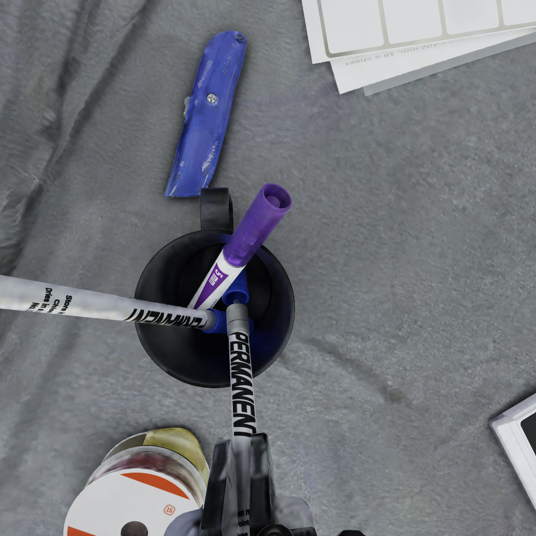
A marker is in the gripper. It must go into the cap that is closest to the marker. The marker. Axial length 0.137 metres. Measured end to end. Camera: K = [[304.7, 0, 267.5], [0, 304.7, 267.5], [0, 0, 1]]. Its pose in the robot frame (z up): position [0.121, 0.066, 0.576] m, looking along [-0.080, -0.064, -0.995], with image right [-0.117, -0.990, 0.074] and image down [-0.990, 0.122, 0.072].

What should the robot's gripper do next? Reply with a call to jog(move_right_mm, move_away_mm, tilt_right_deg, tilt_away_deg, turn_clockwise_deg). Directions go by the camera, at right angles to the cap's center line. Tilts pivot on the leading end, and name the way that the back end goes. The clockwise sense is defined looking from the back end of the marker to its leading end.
jog(-0.2, -0.1, 1, -1, 0)
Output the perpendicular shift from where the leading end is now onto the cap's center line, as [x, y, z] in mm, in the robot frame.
[0.1, 0.2, 0.1]
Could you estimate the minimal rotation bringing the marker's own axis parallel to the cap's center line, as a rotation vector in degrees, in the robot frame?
[0, 1, 0]
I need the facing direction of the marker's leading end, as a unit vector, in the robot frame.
[0.67, -0.01, -0.74]
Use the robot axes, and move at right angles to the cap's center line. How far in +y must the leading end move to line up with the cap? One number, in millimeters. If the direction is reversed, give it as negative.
0
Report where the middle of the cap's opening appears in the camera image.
[235, 298]
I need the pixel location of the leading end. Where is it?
[236, 299]
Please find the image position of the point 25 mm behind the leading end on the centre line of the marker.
[238, 334]
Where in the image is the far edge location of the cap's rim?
[236, 305]
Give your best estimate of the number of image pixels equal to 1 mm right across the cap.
1.6
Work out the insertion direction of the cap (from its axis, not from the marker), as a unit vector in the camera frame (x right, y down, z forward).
[-0.13, -0.70, 0.70]
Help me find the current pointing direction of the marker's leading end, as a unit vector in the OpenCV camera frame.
[-0.12, -0.72, 0.69]
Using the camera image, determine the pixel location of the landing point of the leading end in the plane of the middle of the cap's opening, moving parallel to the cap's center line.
[236, 298]
